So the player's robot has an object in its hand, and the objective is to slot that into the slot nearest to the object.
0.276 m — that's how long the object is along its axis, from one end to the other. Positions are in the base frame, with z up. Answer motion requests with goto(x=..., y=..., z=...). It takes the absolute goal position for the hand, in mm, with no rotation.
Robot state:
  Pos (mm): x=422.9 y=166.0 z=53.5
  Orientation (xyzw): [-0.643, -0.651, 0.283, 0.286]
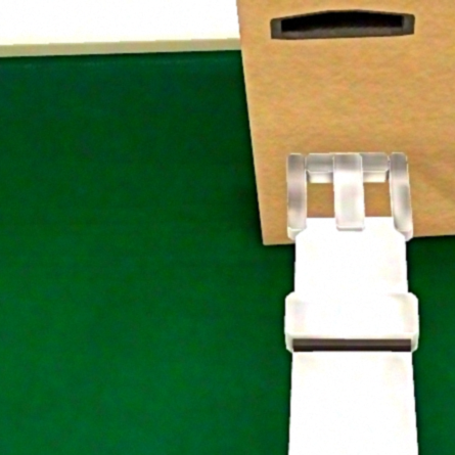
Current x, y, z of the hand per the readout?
x=422.9 y=166.0 z=53.5
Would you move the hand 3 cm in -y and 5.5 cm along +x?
goto(x=477.9, y=136.0, z=53.5)
